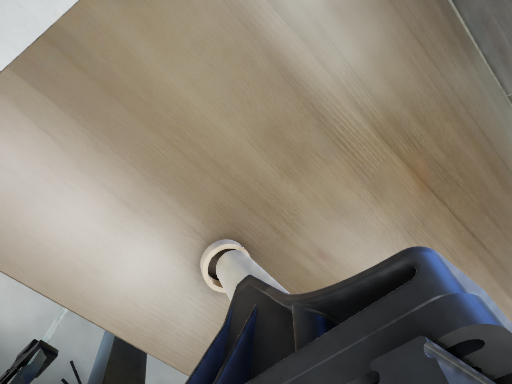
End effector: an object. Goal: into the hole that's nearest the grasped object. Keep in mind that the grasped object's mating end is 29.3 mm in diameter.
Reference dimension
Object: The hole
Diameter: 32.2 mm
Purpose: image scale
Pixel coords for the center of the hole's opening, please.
(228, 268)
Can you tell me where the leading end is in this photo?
(233, 267)
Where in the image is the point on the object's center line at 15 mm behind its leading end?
(238, 273)
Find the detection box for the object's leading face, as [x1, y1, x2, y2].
[215, 249, 251, 285]
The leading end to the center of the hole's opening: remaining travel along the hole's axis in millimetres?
1.1 mm
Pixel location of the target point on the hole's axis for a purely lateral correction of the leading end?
(228, 268)
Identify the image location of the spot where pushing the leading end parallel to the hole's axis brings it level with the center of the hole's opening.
(233, 267)
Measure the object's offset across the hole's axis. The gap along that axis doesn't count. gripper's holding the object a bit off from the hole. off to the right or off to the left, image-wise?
to the right
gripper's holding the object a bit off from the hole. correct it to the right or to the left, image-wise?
to the left
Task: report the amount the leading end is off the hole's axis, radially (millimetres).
4.4 mm
